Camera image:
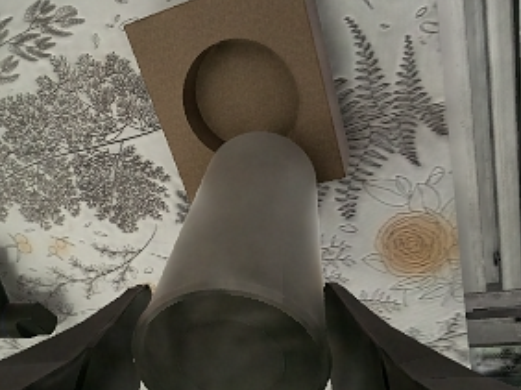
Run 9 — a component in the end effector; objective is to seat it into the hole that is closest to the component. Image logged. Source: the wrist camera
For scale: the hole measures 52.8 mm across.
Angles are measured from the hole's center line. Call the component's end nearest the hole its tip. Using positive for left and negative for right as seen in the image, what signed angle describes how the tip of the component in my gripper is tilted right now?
7.8°
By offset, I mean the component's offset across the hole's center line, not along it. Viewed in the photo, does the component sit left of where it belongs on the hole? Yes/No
No
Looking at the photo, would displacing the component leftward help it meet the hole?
Yes
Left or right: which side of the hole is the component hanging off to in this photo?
right
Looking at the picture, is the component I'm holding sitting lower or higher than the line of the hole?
lower
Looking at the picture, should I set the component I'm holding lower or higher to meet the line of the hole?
higher
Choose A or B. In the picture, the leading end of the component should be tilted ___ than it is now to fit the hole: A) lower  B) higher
A
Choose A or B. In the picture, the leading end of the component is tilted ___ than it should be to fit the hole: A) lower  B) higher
B
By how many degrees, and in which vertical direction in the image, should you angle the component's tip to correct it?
2.7° down
